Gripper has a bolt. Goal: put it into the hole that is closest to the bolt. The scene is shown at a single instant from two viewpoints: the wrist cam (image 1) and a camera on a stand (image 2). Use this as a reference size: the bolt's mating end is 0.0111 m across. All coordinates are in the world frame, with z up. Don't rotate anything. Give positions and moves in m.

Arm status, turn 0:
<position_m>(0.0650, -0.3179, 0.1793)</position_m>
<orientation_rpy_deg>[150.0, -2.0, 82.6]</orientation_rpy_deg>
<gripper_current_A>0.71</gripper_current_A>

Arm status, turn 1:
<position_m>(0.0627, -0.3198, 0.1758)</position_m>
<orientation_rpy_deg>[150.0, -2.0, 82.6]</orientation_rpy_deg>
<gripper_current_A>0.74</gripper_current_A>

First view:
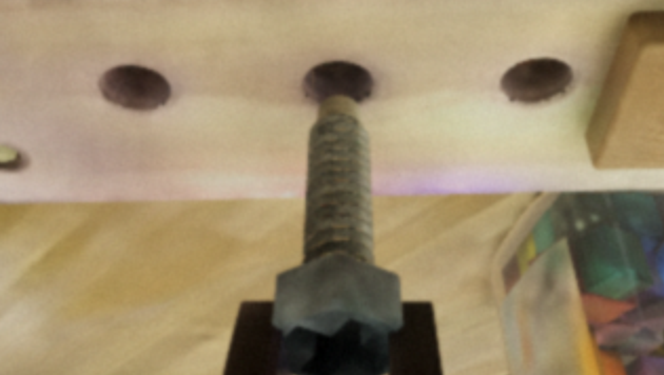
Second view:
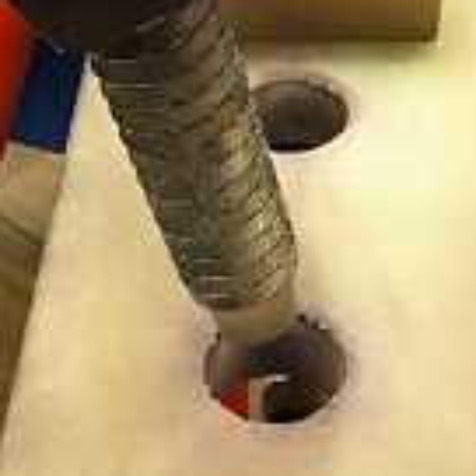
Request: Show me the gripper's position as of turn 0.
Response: (0.0650, -0.3179, 0.1793)
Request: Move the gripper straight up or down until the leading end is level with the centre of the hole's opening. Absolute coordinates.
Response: (0.0627, -0.3198, 0.1683)
